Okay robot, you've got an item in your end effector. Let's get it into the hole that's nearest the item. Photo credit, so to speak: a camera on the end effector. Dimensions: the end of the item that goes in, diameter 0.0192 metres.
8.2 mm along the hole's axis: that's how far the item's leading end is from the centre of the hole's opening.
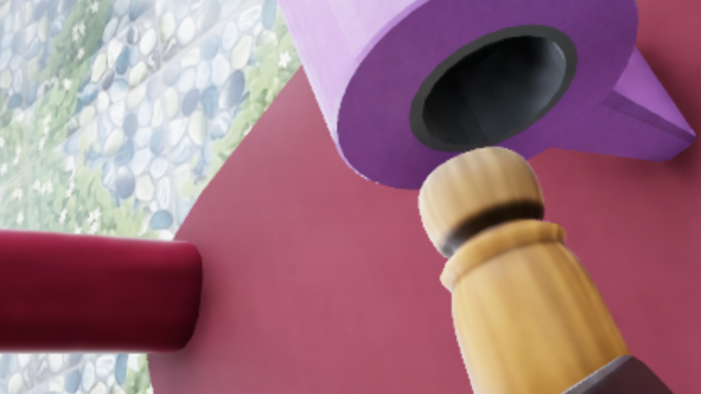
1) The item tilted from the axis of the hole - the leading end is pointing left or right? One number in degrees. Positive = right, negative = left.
4

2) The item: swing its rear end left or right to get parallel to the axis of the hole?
right

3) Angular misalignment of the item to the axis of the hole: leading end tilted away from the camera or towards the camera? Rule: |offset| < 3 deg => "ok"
ok

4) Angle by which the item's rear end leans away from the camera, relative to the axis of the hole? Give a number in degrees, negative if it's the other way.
0

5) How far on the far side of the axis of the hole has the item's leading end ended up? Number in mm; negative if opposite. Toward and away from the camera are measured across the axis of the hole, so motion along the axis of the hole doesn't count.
4

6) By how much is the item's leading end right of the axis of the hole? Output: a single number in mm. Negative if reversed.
-9

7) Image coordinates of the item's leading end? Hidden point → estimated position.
(469, 175)

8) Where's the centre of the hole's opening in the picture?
(496, 94)

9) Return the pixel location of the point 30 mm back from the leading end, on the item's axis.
(544, 357)

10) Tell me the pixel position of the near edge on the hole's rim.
(476, 49)

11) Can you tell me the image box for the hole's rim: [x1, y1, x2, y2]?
[421, 35, 566, 144]

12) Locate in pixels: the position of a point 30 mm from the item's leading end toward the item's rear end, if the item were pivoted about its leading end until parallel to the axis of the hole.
(557, 350)

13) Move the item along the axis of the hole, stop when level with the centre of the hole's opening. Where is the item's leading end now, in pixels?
(449, 133)
